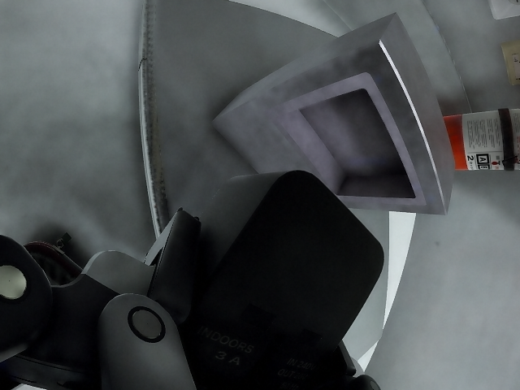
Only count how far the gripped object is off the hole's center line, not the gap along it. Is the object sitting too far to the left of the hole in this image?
Yes
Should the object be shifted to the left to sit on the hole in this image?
No
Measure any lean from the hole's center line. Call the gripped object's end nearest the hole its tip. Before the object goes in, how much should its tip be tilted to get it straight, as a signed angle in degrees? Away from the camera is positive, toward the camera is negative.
+7°
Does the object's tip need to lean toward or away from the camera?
It needs to lean away from the camera.
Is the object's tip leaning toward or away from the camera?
It's leaning toward the camera.
